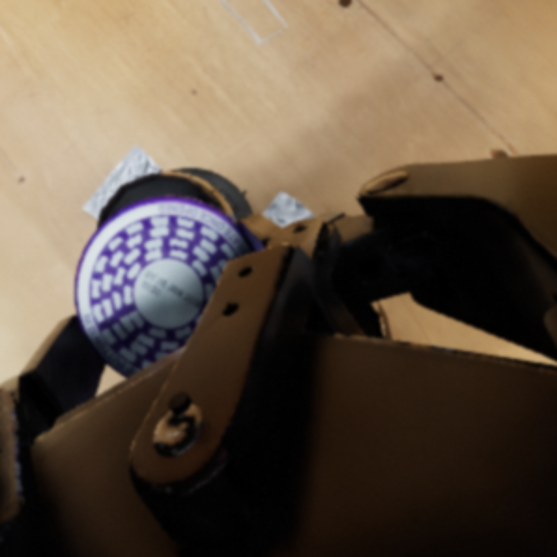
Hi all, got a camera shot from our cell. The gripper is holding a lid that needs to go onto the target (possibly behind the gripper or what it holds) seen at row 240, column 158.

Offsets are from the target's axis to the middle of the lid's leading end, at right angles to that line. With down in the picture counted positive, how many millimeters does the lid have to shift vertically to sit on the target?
-15.9 mm
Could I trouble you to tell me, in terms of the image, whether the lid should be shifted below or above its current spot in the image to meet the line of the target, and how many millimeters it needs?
Above, 15.9 mm
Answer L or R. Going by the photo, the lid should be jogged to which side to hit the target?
L
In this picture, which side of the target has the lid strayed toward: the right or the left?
It has strayed toward the right.
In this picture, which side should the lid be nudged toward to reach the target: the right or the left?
It should be nudged toward the left.
